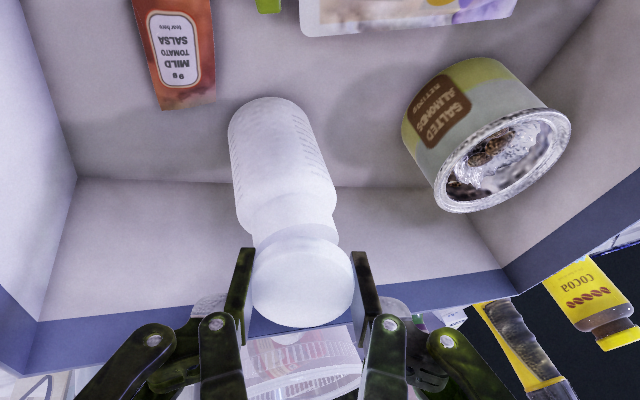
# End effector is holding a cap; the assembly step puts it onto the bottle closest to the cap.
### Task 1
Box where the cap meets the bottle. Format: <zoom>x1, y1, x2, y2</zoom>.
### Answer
<zoom>210, 190, 390, 370</zoom>
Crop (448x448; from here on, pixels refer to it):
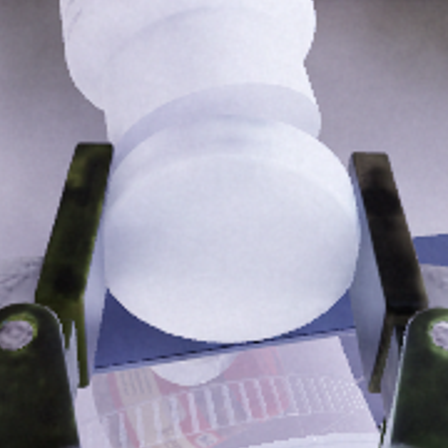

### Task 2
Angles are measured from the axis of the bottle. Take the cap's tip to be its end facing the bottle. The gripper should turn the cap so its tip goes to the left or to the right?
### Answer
So the tip goes to the left.

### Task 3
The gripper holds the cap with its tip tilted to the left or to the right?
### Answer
The tip is tilted to the right.

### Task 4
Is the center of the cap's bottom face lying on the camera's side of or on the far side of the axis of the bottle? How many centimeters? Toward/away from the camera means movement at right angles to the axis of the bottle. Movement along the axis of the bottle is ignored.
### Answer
Far side, 0.46 cm

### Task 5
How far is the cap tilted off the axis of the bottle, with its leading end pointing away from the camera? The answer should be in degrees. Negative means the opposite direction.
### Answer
20

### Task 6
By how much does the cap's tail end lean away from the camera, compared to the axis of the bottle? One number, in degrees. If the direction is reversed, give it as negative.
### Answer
-20

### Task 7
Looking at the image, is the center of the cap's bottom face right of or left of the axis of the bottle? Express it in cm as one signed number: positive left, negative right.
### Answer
0.09
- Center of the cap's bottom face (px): (230, 212)
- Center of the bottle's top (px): (219, 147)
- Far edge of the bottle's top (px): (231, 195)
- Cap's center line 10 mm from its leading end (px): (230, 253)
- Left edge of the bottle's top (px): (114, 174)
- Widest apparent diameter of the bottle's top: 213 px
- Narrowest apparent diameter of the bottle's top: 108 px
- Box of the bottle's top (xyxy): [113, 83, 321, 200]
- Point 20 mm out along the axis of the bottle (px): (243, 243)
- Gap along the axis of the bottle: 1.15 cm
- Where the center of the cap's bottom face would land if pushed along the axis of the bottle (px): (218, 160)
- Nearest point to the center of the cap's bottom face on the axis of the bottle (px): (232, 200)
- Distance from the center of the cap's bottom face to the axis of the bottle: 0.47 cm
